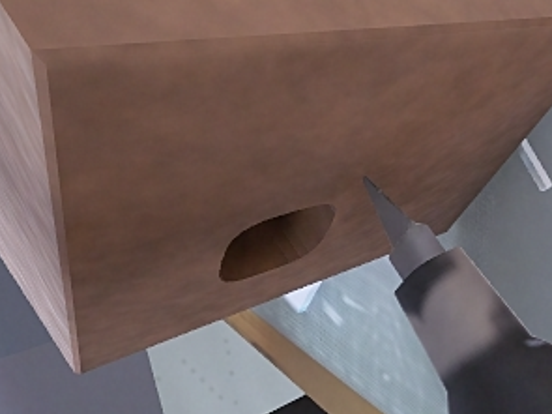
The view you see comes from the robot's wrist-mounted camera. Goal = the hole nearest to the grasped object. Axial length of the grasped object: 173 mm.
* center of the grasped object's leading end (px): [364, 177]
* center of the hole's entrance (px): [278, 243]
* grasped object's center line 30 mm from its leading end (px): [481, 352]
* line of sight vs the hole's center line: 70°
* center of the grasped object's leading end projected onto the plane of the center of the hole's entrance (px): [360, 171]
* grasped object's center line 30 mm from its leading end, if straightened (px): [479, 353]
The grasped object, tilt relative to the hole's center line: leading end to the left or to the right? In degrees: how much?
left, 1°
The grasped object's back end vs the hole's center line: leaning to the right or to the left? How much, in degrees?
right, 1°
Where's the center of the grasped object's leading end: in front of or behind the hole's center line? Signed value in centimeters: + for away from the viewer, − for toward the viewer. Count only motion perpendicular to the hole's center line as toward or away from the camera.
-1.02
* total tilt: 2°
